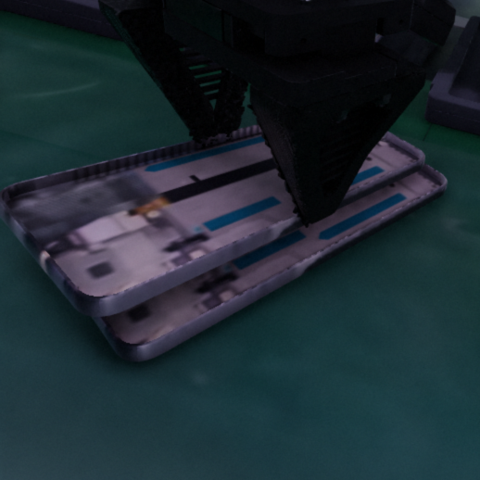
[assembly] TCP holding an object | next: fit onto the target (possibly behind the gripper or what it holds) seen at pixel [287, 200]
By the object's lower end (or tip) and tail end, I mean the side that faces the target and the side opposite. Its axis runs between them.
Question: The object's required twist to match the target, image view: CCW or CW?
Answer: CW

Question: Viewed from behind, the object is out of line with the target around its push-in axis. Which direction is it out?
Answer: Counterclockwise

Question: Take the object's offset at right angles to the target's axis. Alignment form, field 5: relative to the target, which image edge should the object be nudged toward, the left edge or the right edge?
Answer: Right edge

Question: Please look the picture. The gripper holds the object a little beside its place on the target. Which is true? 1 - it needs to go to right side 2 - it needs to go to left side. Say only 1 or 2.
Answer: 1

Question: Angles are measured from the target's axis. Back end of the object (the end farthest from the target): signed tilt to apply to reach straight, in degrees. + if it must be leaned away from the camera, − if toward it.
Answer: -3°

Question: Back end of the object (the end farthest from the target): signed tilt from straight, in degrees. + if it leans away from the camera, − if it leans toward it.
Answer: 3°

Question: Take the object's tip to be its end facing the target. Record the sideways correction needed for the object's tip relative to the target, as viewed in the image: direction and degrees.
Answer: Right, 2°

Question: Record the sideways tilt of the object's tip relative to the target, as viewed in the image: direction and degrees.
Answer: Left, 2°

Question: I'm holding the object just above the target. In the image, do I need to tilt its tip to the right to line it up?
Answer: Yes
